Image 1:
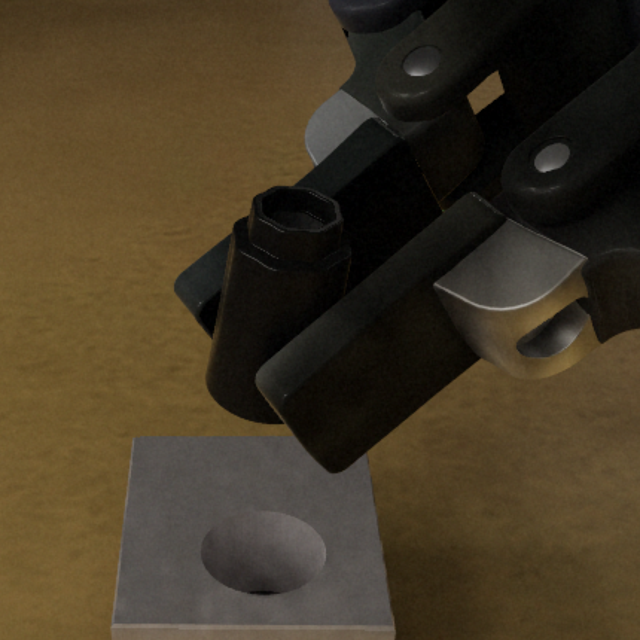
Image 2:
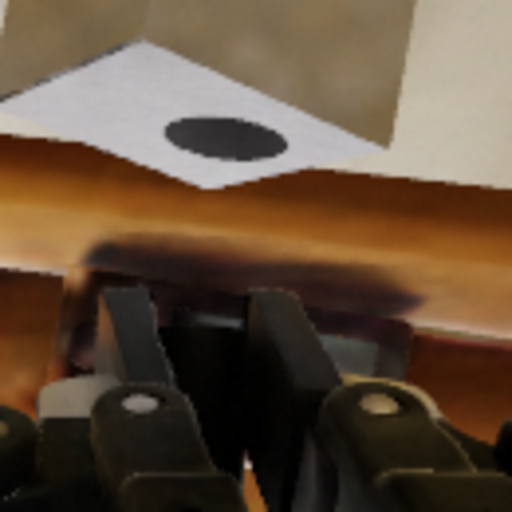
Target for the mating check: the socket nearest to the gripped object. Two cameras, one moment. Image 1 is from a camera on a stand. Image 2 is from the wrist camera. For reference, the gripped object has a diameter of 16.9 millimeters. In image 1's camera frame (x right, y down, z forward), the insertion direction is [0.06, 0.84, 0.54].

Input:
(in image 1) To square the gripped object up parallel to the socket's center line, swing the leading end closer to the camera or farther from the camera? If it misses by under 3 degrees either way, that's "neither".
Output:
closer
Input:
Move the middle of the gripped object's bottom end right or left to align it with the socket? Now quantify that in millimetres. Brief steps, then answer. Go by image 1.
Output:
Leading end at (264,385), socket at (263,551)
Gap along the axis ≈ 31.2 mm
Pushed straight in, it lands at (265,552)
Its miss has a component of 2.0 px right
Scale that way ≈ 6.5 px/mm
Offset = 2.0 / 6.5 = 0.3 mm
Answer: left, 0.3 mm
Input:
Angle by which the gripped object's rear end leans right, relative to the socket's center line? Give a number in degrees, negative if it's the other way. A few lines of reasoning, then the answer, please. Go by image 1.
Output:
Leading end at (264,385)
20 mm back along its center line: (286,268)
If it were straight, that would be at (264,258)
The difference has a component of 21.9 px right
At about 7.7 px/mm, that's 21.9 / 7.7 = 2.8 mm
Its rear end leans asin(2.8 / 20) = 8° that way, so its leading end points left
Answer: +8
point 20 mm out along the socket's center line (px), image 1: (262,447)
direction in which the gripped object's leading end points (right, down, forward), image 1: [-0.07, 0.77, 0.64]
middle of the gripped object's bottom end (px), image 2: (192,335)
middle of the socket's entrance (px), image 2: (225,139)
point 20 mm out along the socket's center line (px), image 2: (202,264)
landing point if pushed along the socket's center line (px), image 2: (227,140)
